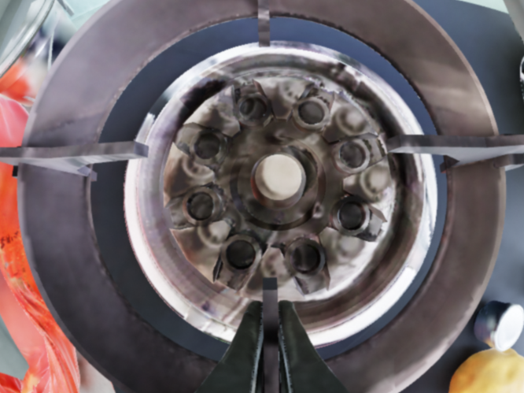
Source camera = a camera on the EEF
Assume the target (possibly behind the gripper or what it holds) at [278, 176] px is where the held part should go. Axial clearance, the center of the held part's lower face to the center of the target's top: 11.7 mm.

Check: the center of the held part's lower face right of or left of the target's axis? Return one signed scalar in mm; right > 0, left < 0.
-5.4
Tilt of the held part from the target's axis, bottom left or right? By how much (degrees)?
Left, 1°
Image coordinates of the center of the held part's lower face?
(268, 172)
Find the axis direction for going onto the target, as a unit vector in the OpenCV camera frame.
[0.03, 0.18, 0.98]
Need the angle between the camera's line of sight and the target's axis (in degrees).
12°
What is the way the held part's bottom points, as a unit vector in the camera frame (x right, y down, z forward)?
[0.02, 0.19, 0.98]
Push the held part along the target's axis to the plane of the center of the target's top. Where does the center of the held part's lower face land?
(268, 177)
